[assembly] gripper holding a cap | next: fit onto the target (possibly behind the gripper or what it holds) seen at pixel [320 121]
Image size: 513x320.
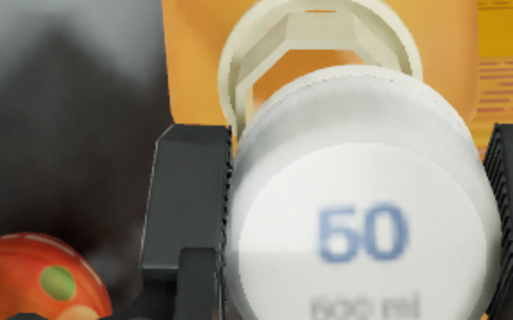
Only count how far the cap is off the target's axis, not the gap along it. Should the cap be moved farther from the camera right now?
No

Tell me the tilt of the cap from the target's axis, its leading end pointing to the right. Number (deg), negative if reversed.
0

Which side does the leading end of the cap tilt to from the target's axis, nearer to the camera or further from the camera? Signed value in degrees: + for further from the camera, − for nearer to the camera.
-1

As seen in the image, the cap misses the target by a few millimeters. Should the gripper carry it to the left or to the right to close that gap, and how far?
To the left, 4.5 mm

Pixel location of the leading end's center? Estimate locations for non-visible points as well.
[355, 183]

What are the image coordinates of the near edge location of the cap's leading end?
[351, 63]

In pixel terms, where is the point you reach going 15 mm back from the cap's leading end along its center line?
[360, 236]

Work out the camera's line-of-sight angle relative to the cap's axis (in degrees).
24

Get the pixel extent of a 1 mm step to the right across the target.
6.8

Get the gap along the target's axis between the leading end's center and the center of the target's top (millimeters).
19.2

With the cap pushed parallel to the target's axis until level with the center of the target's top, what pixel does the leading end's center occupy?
[351, 132]

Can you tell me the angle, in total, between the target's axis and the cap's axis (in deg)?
1
